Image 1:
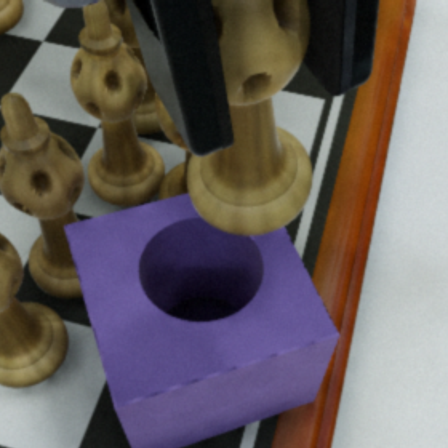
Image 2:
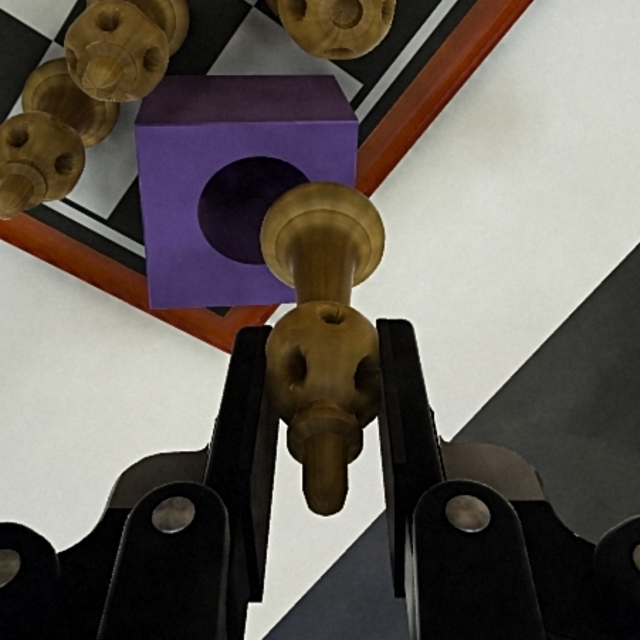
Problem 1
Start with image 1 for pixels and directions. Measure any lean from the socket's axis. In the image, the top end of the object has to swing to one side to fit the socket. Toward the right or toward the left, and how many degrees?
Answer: Toward the right, 5°
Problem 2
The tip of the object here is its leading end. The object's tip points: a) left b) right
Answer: b
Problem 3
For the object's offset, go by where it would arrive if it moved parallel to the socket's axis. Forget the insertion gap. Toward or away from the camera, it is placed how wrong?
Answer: Too far away from the camera
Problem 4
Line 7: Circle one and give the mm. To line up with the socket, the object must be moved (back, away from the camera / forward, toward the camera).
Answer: Forward, toward the camera, 9.0 mm
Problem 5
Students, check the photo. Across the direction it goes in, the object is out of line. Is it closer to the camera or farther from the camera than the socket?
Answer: Farther
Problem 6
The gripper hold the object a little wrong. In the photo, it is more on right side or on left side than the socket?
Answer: Right side
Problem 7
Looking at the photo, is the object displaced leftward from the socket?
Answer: No
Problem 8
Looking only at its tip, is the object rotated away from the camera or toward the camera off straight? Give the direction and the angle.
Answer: Away from the camera, 7°
